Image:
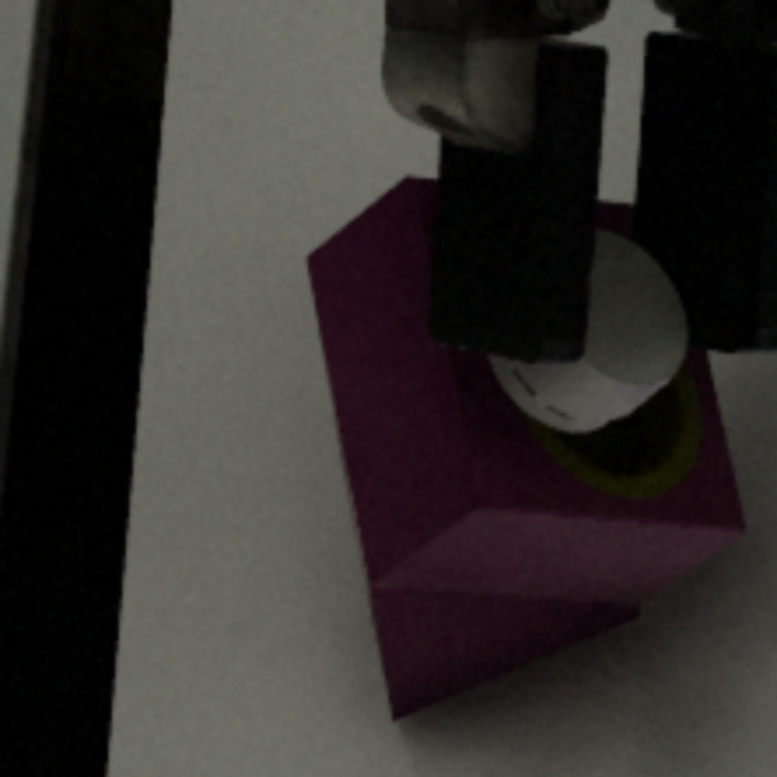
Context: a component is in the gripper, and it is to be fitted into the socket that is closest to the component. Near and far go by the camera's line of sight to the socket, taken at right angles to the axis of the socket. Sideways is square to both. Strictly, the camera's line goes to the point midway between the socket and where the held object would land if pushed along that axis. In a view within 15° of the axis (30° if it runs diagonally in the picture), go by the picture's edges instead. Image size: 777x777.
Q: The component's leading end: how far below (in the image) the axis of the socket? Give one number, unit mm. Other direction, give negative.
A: -7.3

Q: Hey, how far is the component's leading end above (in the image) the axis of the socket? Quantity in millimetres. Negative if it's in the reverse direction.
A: 7.3

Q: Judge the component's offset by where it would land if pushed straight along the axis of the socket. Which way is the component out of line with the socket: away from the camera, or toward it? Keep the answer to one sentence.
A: It is out of line toward the camera.

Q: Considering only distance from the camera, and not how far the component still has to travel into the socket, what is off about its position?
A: It is too close to the camera
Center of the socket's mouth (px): (606, 391)
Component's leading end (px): (553, 356)
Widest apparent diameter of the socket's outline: 188 px
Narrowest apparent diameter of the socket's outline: 133 px
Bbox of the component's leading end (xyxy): [482, 279, 622, 433]
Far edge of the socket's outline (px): (659, 351)
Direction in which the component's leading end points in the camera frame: [-0.61, 0.43, 0.67]
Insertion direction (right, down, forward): [-0.60, 0.41, 0.69]
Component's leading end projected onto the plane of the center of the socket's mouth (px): (528, 374)
